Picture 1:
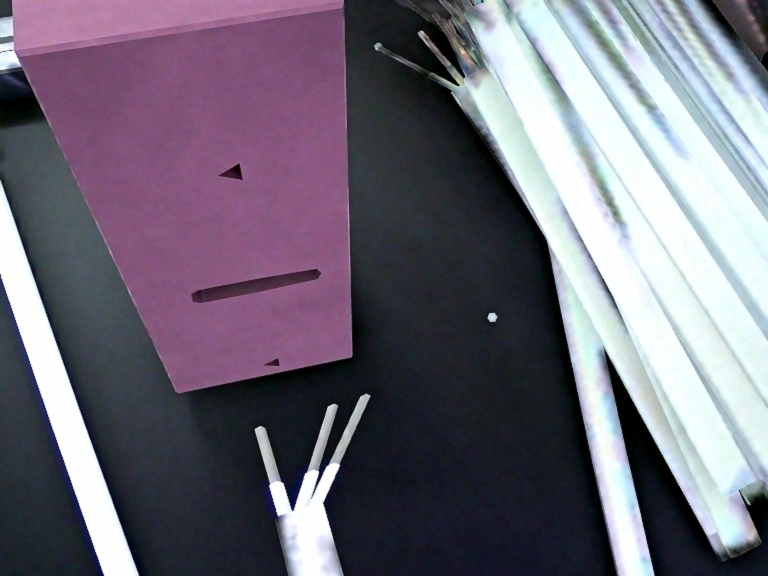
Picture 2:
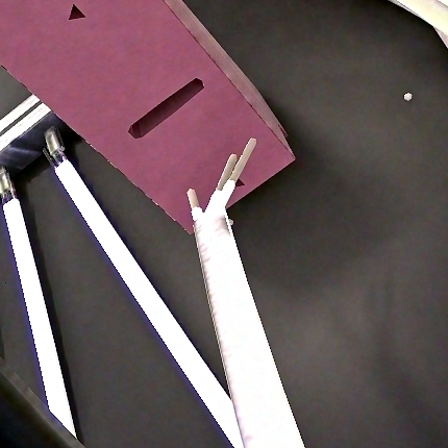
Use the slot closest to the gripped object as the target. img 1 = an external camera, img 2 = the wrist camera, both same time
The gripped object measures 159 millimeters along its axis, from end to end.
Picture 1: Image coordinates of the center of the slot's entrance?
(257,285)

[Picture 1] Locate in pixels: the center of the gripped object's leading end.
(313,413)

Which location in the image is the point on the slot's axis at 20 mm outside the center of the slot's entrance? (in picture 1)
(274,376)

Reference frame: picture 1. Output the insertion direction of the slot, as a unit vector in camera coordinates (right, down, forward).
[-0.23, -0.84, 0.48]

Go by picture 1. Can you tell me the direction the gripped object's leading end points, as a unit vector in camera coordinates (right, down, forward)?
[-0.32, -0.69, 0.65]

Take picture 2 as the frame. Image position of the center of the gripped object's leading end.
(222,166)

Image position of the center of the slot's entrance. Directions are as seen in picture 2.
(166,108)

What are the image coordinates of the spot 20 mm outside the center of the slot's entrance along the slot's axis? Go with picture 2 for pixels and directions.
(178,147)

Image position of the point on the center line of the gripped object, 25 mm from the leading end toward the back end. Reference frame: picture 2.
(237,204)

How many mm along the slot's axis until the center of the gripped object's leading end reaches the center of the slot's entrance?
24.7 mm

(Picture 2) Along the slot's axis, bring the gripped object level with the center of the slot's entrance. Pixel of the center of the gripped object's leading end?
(203,118)

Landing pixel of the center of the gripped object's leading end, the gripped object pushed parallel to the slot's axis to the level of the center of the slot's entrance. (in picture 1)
(290,303)

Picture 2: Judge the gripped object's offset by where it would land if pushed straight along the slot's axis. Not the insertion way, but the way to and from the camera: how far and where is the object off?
7.0 mm too far from the camera

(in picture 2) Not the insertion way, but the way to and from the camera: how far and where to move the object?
7.0 mm closer to the camera

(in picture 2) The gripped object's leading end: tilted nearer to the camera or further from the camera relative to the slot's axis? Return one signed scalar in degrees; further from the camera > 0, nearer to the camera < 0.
14

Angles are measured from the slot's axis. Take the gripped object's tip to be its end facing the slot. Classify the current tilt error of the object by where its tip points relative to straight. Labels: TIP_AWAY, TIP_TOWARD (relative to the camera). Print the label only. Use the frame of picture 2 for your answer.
TIP_AWAY

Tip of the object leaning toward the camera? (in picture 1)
No
